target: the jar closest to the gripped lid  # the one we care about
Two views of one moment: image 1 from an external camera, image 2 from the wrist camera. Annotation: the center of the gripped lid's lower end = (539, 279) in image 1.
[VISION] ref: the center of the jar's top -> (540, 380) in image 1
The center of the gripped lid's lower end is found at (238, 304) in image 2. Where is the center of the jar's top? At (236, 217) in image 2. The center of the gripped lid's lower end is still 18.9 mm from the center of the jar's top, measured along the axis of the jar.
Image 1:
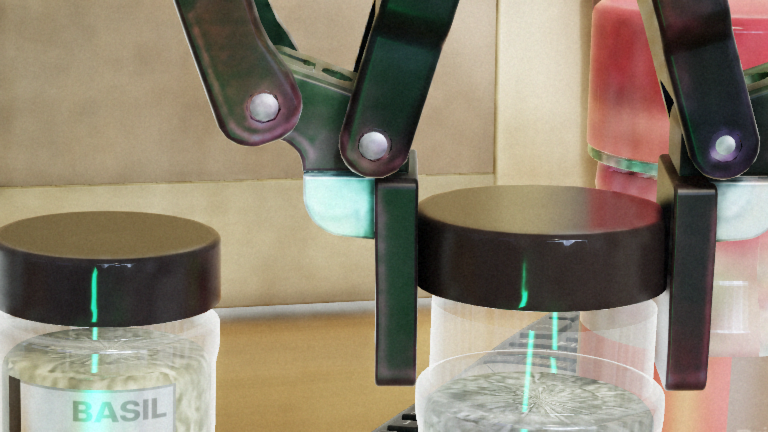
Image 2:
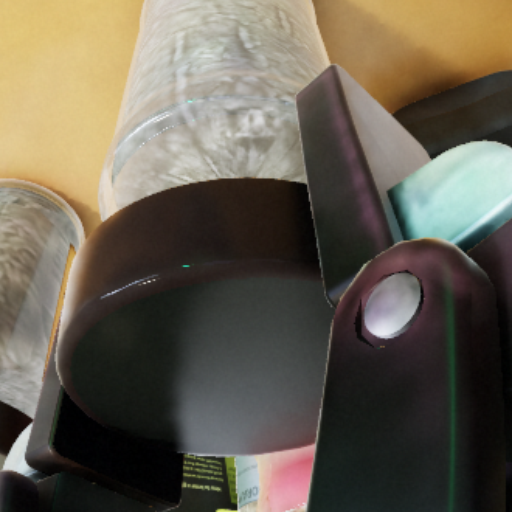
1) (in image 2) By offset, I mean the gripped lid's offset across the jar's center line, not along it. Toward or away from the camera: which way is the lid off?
Toward the camera
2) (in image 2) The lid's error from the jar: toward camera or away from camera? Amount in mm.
Toward camera, 2.1 mm.
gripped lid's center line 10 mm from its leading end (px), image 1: (541, 224)
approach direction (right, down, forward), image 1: [-0.03, 0.98, 0.21]
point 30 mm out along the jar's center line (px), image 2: (246, 382)
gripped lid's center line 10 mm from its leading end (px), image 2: (243, 366)
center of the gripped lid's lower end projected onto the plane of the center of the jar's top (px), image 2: (233, 207)
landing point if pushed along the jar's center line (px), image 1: (534, 383)
